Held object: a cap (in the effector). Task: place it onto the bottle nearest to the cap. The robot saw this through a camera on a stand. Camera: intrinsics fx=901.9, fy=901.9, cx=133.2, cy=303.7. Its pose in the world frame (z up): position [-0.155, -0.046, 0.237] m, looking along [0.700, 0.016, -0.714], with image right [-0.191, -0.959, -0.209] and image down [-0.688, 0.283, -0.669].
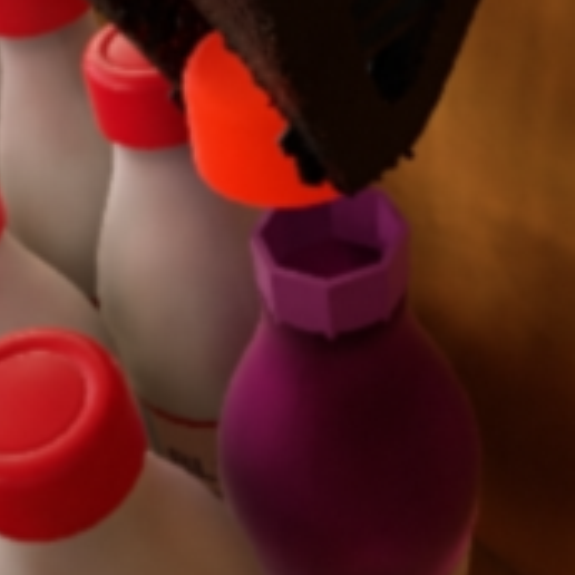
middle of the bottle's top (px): (328,230)
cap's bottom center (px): (292,141)
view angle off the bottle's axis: 46.7 deg
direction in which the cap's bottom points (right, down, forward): [0.20, 0.67, 0.71]
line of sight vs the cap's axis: 52.5 deg
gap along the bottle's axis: 13.4 mm
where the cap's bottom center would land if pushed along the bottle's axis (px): (298,206)
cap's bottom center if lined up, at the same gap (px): (323,164)

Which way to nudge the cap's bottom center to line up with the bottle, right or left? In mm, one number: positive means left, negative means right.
-4.3

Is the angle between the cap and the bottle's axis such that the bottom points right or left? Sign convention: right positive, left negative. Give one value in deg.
-0.7

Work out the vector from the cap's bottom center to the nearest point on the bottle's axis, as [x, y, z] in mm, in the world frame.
[-7.2, -2.4, 0.0]

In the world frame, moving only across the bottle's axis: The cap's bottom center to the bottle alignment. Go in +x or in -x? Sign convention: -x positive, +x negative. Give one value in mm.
7.2

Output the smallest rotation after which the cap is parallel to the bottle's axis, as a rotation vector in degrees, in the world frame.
[-1, 0, 0]

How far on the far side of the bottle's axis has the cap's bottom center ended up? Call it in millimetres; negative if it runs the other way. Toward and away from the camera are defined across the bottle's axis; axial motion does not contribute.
6.3

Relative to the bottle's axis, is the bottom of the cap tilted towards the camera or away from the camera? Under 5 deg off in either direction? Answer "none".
none
